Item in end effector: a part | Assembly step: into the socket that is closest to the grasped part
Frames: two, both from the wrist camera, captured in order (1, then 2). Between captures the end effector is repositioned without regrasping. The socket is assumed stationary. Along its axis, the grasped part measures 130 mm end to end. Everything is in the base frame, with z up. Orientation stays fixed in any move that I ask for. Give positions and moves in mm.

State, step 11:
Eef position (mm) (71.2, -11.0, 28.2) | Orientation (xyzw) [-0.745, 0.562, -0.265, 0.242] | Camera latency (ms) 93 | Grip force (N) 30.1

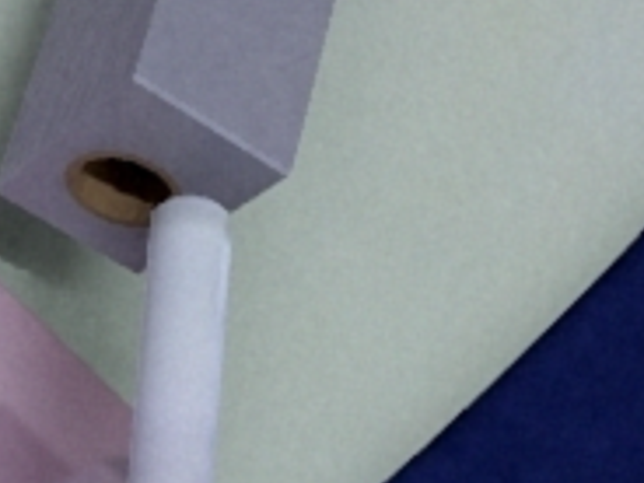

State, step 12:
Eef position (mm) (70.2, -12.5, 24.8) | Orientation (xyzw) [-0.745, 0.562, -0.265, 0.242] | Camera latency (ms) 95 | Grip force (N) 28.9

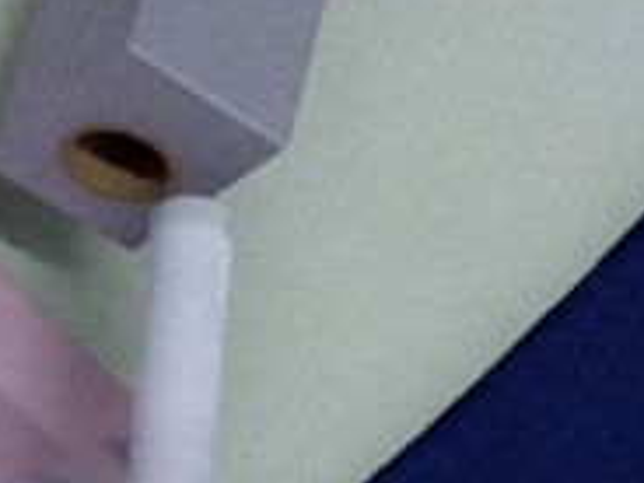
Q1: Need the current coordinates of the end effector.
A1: (70.2, -12.5, 24.8)
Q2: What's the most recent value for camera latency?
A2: 95 ms
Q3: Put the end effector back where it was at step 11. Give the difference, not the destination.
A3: (1.0, 1.5, 3.4)
